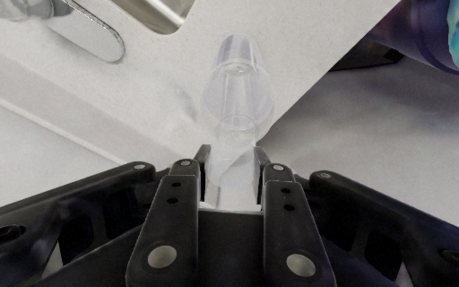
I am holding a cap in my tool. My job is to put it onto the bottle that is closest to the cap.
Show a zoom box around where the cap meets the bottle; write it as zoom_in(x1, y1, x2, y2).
zoom_in(180, 90, 280, 190)
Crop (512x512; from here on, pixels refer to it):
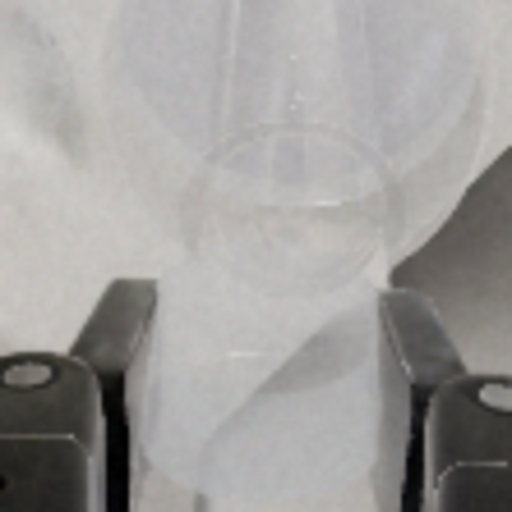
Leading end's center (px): (265, 322)
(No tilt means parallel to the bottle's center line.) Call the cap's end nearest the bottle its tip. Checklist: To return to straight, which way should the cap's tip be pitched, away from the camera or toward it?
The tip should be pitched 11° away from the camera.
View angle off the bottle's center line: 32 degrees
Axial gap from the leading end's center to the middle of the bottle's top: 2.35 cm
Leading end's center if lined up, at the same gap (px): (290, 326)
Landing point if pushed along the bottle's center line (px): (270, 223)
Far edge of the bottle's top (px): (288, 318)
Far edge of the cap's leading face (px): (263, 394)
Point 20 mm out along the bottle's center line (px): (290, 309)
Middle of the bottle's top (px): (292, 227)
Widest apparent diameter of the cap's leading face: 236 px
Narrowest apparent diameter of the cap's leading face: 156 px
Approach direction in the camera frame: [0.04, -0.57, 0.82]
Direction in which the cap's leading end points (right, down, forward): [0.04, -0.71, 0.70]
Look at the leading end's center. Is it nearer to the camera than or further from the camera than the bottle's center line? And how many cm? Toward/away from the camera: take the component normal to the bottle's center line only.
Nearer, 0.04 cm
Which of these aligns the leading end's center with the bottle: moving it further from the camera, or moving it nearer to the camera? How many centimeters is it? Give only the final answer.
Further, 0.04 cm
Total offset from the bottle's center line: 0.32 cm
